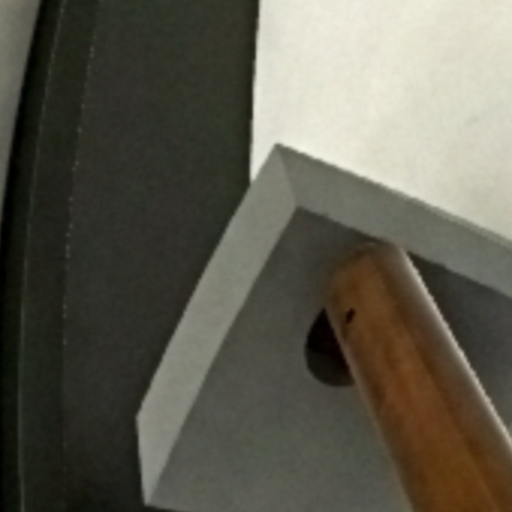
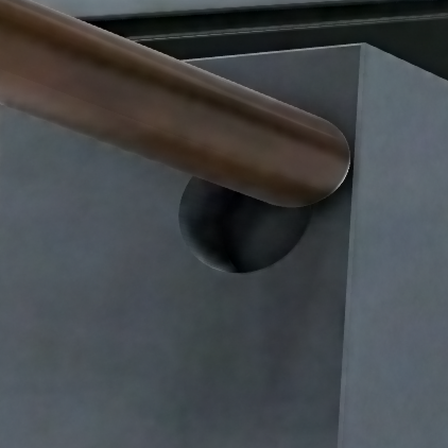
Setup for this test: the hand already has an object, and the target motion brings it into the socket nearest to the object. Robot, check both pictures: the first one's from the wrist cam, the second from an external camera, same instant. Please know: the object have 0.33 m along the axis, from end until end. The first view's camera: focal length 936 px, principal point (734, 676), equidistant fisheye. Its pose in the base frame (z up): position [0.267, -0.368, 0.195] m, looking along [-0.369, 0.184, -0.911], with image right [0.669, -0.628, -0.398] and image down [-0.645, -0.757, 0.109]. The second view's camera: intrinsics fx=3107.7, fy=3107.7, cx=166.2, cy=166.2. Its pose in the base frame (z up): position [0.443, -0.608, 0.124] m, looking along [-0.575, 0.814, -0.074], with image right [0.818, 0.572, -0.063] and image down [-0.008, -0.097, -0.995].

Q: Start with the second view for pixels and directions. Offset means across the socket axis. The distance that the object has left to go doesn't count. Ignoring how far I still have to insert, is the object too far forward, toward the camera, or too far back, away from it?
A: It's too far forward.

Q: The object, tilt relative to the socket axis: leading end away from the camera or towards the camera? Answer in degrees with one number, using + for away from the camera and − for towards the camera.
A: 1
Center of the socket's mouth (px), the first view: (358, 335)
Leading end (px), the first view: (364, 279)
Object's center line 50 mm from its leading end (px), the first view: (457, 466)
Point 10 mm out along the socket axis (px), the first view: (371, 366)
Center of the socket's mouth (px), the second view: (244, 209)
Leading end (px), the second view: (304, 164)
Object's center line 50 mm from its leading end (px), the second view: (89, 82)
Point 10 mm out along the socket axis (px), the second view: (203, 194)
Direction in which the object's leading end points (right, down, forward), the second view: [0.55, 0.20, 0.81]
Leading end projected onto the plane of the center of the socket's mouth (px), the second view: (310, 166)
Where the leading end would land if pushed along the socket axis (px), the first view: (362, 276)
